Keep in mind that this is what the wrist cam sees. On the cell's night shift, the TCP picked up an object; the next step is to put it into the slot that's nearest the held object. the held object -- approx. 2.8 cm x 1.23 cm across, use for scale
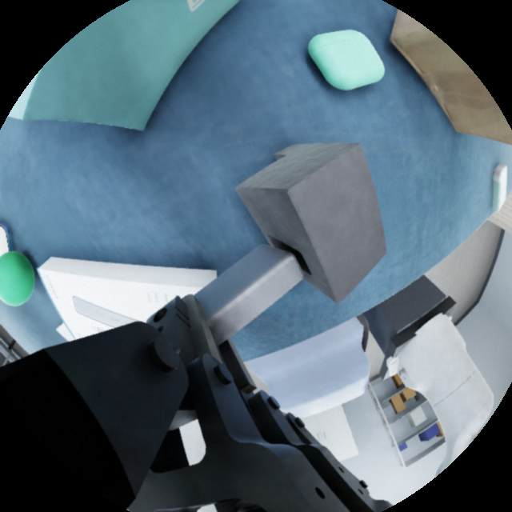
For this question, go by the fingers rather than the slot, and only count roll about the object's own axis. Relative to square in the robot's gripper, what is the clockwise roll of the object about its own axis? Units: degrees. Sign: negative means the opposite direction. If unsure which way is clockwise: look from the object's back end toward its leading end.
-7

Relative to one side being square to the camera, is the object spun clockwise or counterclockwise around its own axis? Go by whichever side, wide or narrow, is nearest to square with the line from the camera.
clockwise

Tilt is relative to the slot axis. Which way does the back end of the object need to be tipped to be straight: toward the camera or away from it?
The back end needs to be tipped away from the camera.

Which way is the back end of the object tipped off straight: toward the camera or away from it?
The back end is tipped toward the camera.

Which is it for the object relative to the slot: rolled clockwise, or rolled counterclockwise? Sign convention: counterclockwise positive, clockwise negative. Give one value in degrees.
7
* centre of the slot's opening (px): (287, 252)
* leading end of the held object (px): (282, 257)
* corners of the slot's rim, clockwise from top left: (266, 233), (300, 252), (312, 276), (278, 253)
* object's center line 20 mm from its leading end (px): (245, 286)
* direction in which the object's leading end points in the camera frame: [0.78, -0.59, 0.20]
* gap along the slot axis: 2.9 mm
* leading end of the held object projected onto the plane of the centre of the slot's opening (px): (288, 253)
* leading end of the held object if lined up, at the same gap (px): (282, 257)
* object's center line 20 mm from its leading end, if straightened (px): (245, 286)
